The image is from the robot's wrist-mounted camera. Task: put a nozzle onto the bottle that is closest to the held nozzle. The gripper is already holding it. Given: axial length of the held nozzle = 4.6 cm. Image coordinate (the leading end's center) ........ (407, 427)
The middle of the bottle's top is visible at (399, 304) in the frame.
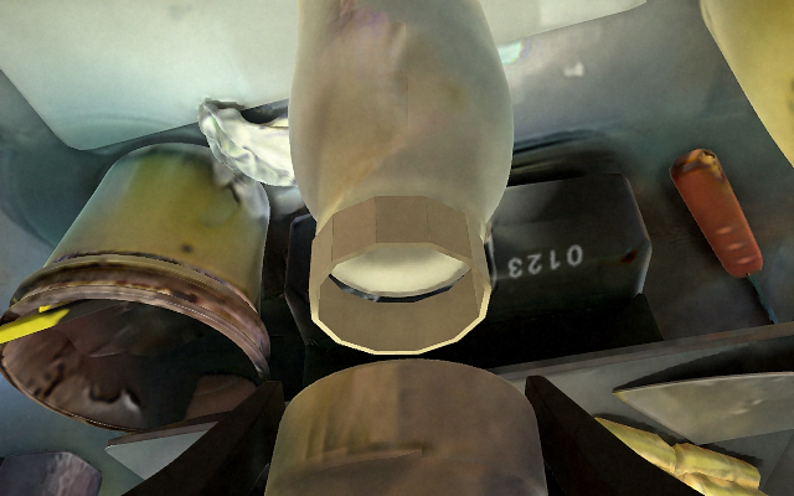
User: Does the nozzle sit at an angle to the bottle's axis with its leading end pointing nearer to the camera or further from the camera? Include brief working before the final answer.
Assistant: Leading end at (407, 427)
10 mm back along its center line: (409, 481)
If it were straight, that would be at (410, 484)
The difference has a component of 2.3 px nearer to the camera
At about 2.49 px/mm, that's 2.3 / 2.49 = 0.9 mm
Its back end leans asin(0.9 / 10) = 5° that way, so its leading end points further from the camera
=> further
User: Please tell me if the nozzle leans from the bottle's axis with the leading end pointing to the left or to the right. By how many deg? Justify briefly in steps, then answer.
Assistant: Leading end at (407, 427)
10 mm back along its center line: (409, 481)
If it were straight, that would be at (410, 484)
The difference has a component of 1.3 px to the left
At about 6.13 px/mm, that's 1.3 / 6.13 = 0.2 mm
Its back end leans asin(0.2 / 10) = 1° that way, so its leading end points to the right
=> right, 1°
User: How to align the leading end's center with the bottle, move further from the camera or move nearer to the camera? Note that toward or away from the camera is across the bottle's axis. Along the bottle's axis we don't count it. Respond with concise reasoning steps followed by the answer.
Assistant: Leading end at (407, 427), bottle at (399, 304)
Gap along the axis ≈ 30.3 mm
Pushed straight on, it lands at (399, 292)
Its miss has a component of 11.5 px nearer to the camera
Scale that way ≈ 2.96 px/mm
Offset = 11.5 / 2.96 = 3.9 mm
=> further
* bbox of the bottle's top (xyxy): [308, 242, 491, 355]
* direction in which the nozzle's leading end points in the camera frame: [-0.02, -0.66, 0.75]
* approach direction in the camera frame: [-0.04, -0.73, 0.69]
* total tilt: 5°
